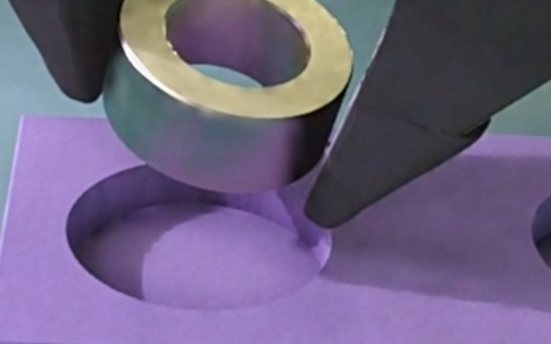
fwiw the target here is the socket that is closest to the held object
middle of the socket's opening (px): [199, 229]
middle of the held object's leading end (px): [216, 112]
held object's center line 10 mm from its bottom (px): [236, 40]
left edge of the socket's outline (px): [66, 221]
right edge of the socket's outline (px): [331, 238]
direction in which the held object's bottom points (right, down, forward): [-0.22, 0.62, 0.76]
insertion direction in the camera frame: [-0.06, 0.77, 0.63]

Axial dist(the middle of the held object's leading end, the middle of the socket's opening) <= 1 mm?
no
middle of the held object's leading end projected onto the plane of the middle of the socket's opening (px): [209, 210]

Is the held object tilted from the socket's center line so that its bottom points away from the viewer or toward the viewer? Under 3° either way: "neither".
away

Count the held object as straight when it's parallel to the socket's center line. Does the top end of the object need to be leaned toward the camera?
No

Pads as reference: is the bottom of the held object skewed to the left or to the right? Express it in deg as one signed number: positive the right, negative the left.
0

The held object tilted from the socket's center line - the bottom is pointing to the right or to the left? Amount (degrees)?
left, 9°

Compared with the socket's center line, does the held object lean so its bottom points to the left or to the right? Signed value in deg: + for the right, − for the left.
-9

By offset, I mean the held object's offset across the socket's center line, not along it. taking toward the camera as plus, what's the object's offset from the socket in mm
-4.1 mm

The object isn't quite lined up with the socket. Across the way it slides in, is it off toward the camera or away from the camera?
away
